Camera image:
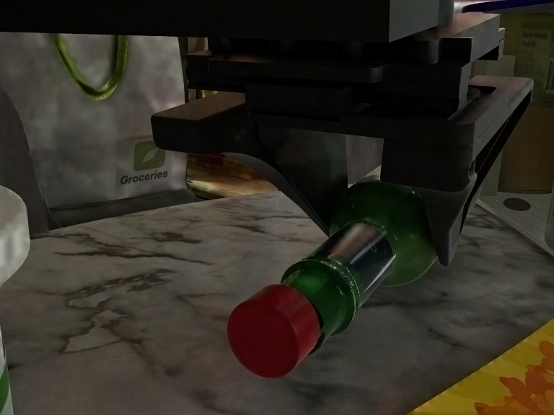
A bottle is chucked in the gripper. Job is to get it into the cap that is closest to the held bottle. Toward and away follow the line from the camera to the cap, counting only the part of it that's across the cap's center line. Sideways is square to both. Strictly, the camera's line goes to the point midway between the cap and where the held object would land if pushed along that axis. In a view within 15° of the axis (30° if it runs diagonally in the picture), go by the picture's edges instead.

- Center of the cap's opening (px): [284, 321]
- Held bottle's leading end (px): [291, 322]
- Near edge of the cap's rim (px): [307, 300]
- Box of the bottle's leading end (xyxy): [260, 289, 324, 355]
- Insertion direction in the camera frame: [-0.48, 0.23, -0.85]
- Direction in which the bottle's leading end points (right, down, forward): [-0.49, 0.29, -0.82]
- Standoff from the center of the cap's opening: 4 mm
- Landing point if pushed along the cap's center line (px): [285, 328]
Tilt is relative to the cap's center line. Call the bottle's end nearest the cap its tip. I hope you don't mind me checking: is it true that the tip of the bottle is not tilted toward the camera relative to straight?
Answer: Yes
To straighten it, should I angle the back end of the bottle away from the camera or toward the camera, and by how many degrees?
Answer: Away from the camera, 4 degrees
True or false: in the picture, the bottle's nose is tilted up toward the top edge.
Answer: False
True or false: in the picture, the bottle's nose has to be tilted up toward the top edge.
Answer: True
